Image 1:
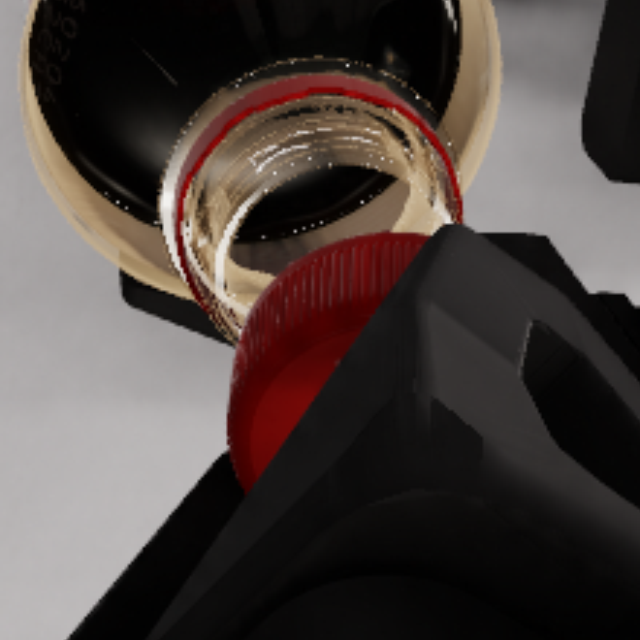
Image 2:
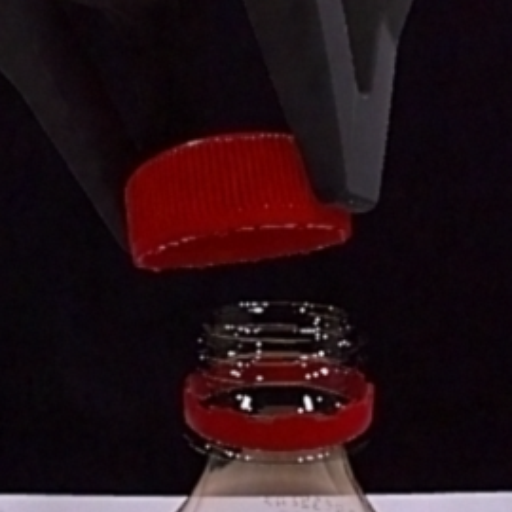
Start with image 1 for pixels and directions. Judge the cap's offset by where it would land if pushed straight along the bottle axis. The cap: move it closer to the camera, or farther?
Closer
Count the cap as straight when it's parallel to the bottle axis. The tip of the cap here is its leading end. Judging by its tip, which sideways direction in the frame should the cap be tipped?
Left
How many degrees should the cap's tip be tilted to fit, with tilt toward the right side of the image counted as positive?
-12°
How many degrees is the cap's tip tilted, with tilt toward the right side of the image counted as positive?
12°
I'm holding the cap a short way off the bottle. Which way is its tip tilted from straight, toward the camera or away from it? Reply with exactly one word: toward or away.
toward
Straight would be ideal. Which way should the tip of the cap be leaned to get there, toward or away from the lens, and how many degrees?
Away from the lens, 2°
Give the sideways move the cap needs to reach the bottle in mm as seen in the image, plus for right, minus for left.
-1.7 mm
